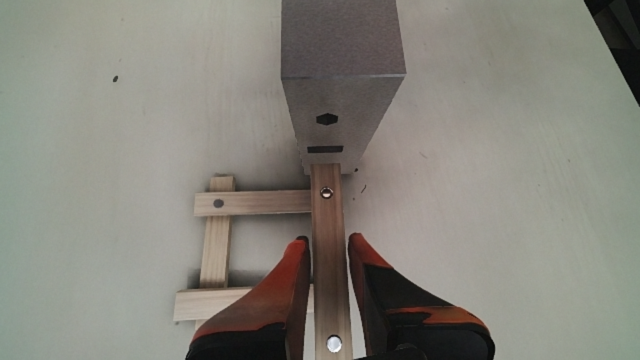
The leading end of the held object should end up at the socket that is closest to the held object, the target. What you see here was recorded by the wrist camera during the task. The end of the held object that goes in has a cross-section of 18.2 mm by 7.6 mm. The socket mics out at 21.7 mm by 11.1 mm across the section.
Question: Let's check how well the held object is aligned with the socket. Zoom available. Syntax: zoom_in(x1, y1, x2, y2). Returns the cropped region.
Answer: zoom_in(240, 100, 430, 290)
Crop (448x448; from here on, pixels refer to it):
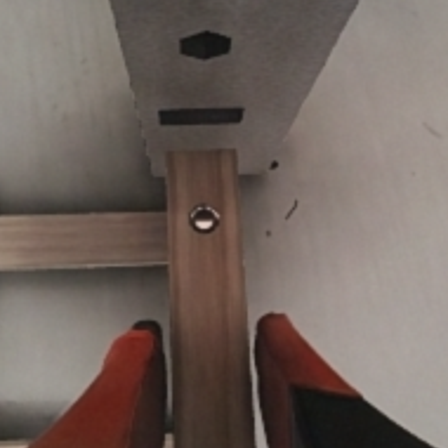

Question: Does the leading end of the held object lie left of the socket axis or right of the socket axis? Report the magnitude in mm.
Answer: 0.5 mm left
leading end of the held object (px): [200, 154]
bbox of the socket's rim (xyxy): [157, 107, 245, 125]

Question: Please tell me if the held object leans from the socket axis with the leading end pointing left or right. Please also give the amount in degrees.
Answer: 0 deg
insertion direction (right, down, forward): [-0.03, -0.97, 0.24]
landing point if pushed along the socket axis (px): [199, 121]
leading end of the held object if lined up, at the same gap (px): [202, 150]

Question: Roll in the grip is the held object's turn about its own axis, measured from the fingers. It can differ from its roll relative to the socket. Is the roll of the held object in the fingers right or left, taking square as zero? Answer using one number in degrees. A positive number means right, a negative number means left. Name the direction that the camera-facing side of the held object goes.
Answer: 2
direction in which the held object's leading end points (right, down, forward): [-0.04, -0.96, 0.27]

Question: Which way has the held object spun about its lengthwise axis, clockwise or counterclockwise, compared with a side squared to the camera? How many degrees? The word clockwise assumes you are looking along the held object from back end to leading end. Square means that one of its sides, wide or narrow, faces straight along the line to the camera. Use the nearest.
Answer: 2 deg clockwise

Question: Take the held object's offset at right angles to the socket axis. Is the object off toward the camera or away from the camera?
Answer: away from the camera

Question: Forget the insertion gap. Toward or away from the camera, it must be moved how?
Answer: Toward the camera
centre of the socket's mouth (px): [201, 116]

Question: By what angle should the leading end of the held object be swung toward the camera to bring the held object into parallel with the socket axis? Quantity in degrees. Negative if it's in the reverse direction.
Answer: 2
